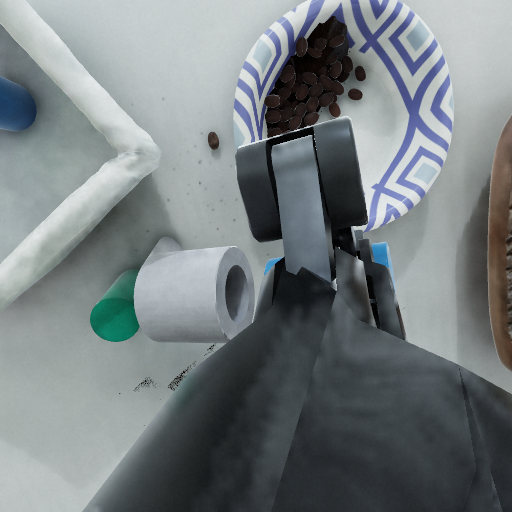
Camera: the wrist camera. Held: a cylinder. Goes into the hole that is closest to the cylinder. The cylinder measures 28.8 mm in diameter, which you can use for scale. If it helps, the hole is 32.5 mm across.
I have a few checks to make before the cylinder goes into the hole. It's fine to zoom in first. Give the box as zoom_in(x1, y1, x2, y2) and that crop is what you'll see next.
zoom_in(180, 190, 470, 480)
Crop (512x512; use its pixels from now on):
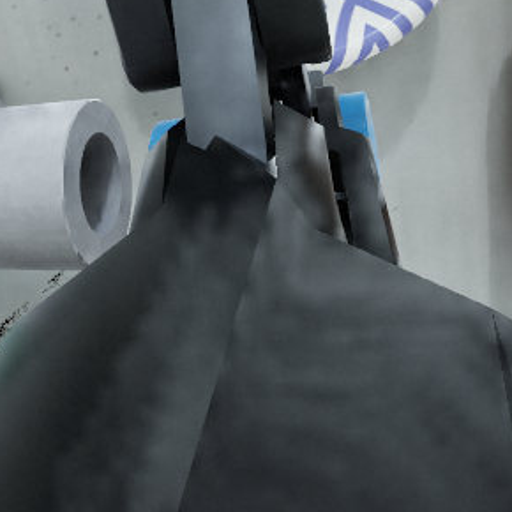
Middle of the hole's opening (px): [102, 183]
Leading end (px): [167, 167]
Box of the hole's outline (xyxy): [79, 132, 121, 235]
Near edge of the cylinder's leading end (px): [148, 167]
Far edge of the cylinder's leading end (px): [183, 166]
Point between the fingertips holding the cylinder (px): [297, 137]
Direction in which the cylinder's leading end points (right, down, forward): [-0.90, 0.14, 0.42]
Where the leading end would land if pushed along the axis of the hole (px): [106, 170]
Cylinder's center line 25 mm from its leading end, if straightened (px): [247, 163]
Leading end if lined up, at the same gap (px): [164, 180]
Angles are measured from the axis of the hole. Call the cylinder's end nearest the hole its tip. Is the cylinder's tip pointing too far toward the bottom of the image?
Yes
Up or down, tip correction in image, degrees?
Up 3°
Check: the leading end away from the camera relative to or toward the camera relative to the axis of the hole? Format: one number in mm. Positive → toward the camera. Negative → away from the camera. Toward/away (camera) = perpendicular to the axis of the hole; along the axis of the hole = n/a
-4
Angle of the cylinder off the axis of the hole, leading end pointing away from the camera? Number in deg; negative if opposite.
+5
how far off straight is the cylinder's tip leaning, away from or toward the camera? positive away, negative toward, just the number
+5°
